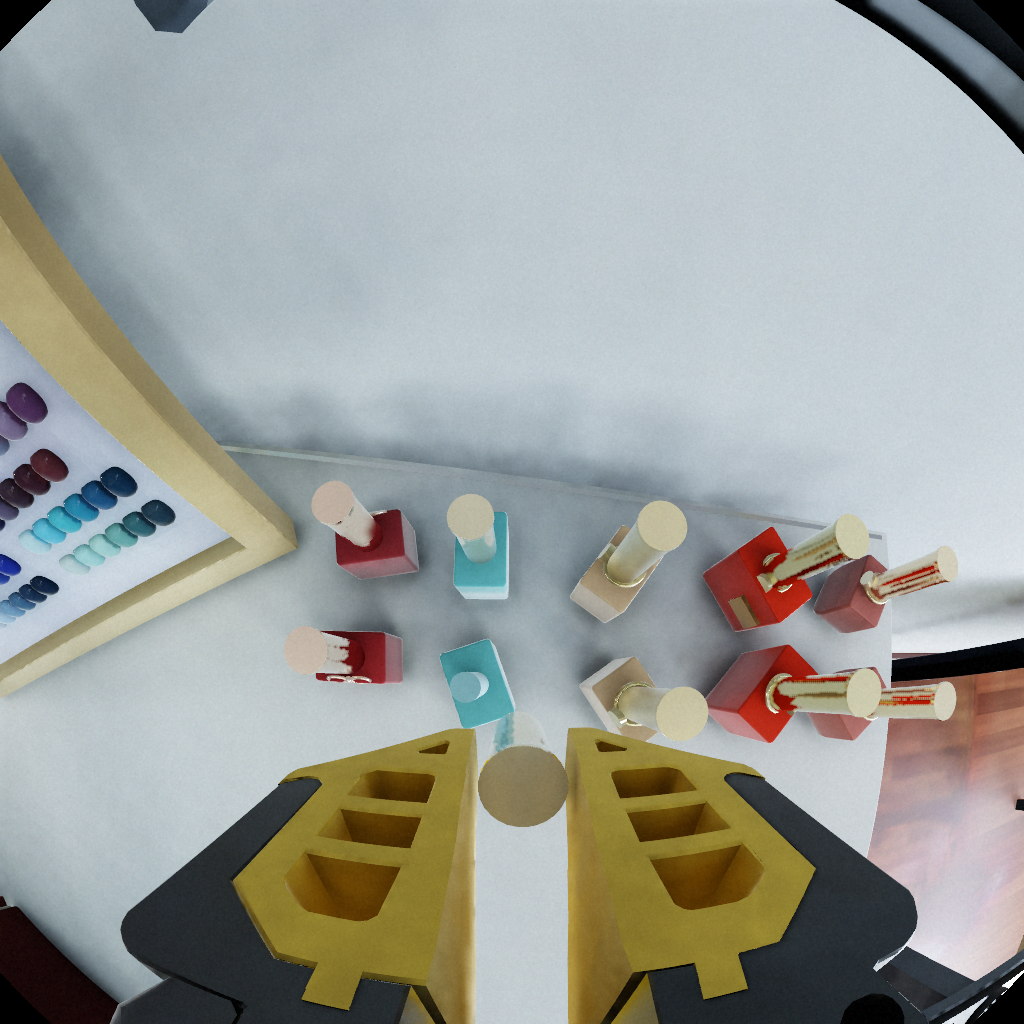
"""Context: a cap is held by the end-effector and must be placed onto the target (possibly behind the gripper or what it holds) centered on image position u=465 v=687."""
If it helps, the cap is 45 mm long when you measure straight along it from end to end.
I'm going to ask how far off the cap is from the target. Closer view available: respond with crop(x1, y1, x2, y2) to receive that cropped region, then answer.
crop(390, 590, 620, 820)
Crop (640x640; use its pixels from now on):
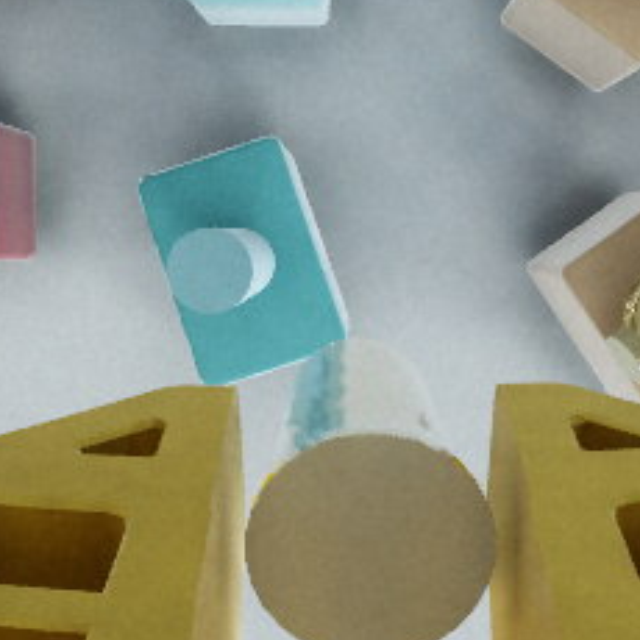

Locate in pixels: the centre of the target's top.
(209, 270)

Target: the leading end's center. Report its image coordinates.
(358, 403)

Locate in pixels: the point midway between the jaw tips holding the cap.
(367, 428)

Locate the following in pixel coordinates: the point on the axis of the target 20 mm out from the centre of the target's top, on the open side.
(185, 276)

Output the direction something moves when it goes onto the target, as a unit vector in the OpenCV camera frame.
[0.01, 0.33, 0.94]

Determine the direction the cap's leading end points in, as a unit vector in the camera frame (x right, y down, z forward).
[0.00, 0.26, 0.96]

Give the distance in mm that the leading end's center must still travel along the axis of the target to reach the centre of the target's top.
Hard to tell from nearly end-on: probably 14 to 29 mm. A look from the side would settle it.

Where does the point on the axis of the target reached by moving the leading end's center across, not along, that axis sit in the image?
(187, 276)

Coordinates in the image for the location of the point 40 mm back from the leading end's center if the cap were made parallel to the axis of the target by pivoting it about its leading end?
(359, 484)

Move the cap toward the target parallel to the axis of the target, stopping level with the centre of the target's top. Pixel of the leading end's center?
(357, 380)

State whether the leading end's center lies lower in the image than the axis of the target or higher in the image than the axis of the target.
lower

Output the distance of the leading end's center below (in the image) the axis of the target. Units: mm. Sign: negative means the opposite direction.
11.7

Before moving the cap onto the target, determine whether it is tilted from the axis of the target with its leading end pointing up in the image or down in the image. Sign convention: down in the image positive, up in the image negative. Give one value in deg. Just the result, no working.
-4

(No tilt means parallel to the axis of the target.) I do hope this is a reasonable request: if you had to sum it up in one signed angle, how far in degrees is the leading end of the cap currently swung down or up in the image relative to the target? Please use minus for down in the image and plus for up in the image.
+4°

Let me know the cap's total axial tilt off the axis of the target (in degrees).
4°
